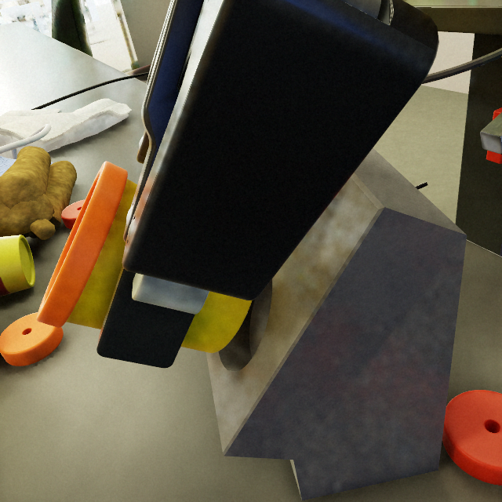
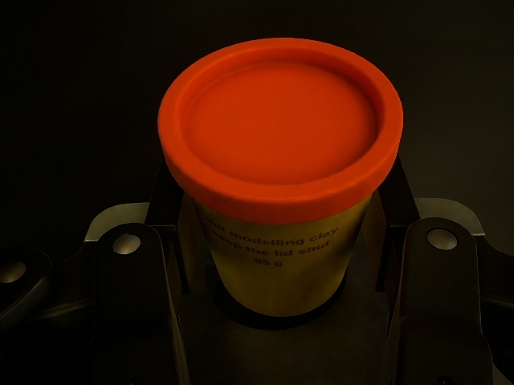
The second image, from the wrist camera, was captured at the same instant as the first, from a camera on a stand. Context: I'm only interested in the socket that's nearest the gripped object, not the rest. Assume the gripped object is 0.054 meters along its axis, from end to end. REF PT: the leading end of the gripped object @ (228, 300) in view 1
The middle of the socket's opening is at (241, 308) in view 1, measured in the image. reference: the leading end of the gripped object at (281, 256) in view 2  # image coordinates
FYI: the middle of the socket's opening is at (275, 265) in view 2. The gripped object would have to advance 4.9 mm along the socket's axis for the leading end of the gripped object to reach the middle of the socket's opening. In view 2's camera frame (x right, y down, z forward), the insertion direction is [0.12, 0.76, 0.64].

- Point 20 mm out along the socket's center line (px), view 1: (186, 297)
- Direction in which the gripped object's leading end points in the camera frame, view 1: [0.85, 0.37, 0.38]
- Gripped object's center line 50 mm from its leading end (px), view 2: (278, 120)
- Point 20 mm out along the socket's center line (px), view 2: (268, 216)
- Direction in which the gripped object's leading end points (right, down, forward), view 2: [0.05, 0.66, 0.75]
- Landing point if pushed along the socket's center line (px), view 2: (282, 267)
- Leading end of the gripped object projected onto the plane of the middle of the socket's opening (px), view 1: (241, 302)
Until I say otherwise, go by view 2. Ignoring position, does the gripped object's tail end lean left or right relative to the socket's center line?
Right
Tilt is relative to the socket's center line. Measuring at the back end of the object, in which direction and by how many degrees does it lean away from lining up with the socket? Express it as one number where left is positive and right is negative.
-3°
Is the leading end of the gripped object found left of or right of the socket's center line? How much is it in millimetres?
Right, 2.1 mm
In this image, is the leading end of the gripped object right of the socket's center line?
Yes
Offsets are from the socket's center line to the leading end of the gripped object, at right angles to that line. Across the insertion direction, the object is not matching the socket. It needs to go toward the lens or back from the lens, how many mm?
Back from the lens, 1.1 mm.
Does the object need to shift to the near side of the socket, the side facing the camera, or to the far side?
far
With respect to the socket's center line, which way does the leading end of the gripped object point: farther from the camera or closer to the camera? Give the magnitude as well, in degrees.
Farther, 8°
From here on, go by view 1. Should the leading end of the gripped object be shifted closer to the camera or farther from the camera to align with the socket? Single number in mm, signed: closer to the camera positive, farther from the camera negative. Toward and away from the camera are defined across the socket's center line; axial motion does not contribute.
+1.3
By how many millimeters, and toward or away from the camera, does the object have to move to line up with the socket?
1.3 mm toward the camera.
